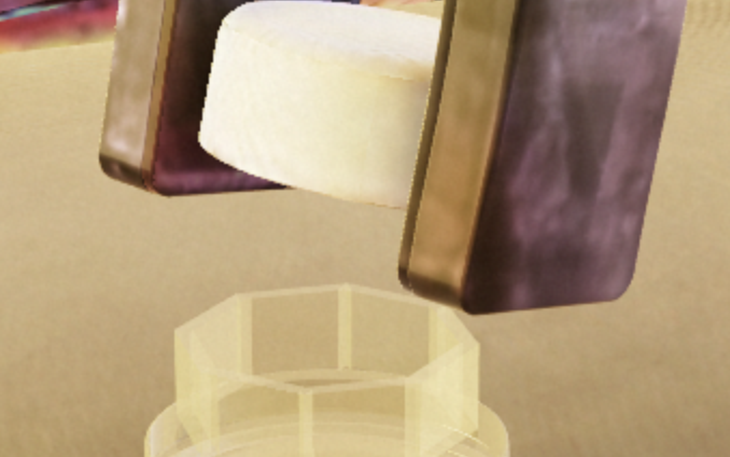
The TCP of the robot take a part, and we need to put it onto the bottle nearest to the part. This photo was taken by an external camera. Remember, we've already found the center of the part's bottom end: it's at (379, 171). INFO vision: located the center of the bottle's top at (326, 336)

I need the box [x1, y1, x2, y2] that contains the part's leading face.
[198, 126, 558, 219]

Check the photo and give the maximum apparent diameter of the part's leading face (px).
365 px

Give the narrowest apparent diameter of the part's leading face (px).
68 px

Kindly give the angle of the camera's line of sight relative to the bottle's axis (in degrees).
69 deg

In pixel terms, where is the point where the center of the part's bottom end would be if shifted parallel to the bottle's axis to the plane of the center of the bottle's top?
(379, 285)

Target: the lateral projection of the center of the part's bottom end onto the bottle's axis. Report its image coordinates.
(325, 219)

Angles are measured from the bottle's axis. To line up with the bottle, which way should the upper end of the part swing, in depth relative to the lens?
Toward the lens

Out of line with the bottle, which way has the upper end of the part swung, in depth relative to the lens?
Away from the lens

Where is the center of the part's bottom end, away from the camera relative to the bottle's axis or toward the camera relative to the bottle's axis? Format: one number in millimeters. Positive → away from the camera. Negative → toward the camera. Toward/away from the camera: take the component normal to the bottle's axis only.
11.4

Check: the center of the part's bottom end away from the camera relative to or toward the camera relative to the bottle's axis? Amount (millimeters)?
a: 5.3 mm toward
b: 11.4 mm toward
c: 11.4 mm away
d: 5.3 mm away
c
